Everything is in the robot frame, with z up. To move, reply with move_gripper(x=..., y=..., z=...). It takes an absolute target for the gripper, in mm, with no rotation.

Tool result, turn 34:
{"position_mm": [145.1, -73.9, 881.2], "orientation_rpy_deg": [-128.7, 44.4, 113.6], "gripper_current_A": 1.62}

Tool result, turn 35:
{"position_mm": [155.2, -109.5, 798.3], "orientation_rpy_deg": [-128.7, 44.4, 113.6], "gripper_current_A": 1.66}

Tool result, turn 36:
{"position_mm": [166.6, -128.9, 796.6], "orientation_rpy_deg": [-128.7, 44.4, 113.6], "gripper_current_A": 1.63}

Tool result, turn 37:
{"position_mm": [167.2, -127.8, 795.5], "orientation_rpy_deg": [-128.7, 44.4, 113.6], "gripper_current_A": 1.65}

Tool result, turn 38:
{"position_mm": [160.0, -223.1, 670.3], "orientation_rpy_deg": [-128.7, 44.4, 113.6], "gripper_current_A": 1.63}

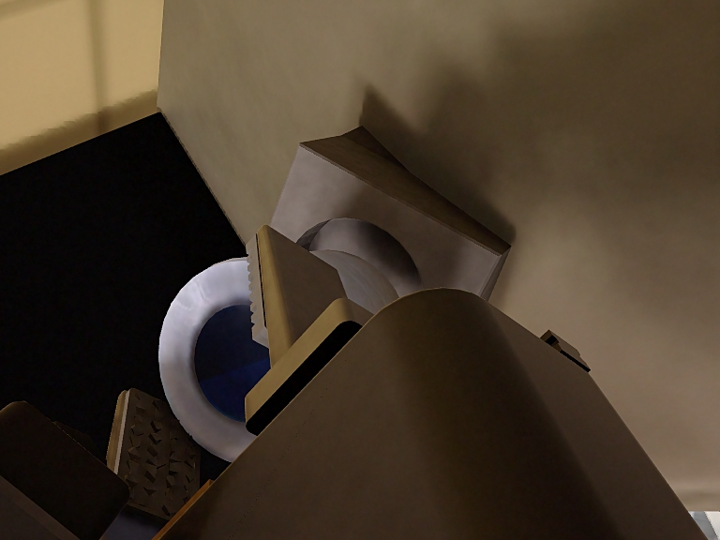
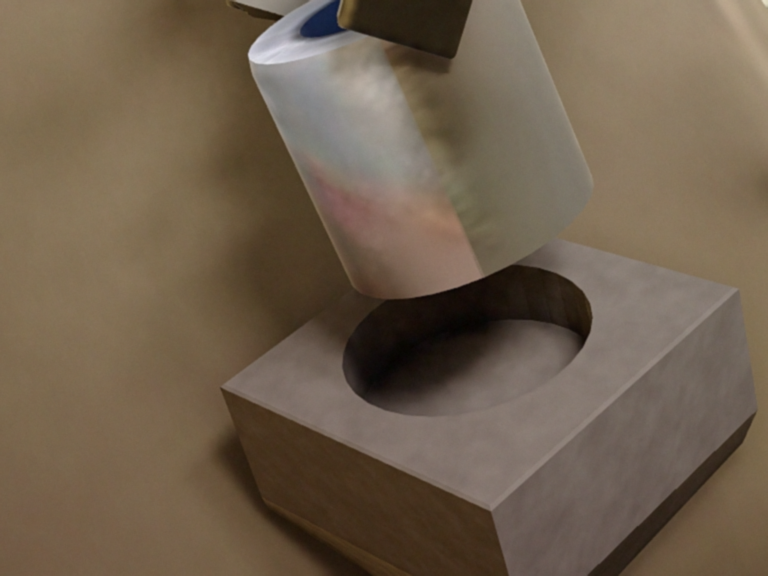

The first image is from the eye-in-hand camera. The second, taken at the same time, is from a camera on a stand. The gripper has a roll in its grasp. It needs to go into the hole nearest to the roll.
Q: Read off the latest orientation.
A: [-128.7, 44.4, 113.6]
